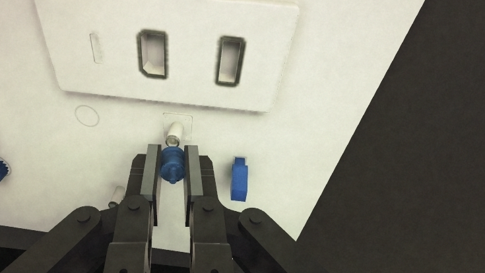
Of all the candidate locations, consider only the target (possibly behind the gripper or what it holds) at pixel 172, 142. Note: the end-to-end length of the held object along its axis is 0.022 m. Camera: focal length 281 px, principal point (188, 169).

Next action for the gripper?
Swing the held object's tail end 8.7° left and 5.6° farther from the camera, pivoting on its leading end. Shift the held object 2.3 mm left and 3.0 mm closer to the camera. Then slide it straight on.
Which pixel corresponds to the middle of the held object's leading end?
(172, 155)
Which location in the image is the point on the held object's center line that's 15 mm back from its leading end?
(172, 173)
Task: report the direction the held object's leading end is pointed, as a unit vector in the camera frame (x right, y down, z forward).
[-0.04, -0.63, 0.78]
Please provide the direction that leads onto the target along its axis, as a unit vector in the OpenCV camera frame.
[0.13, -0.66, 0.74]
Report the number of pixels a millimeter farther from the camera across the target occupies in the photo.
1.4
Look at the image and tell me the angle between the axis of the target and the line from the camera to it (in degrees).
38.1
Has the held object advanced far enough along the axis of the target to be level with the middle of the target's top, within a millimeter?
No
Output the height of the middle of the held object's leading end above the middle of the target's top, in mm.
7.4
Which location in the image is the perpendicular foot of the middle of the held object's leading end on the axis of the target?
(169, 150)
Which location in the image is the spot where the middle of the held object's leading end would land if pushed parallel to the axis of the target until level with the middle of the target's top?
(175, 147)
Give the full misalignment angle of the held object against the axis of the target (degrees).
10.3
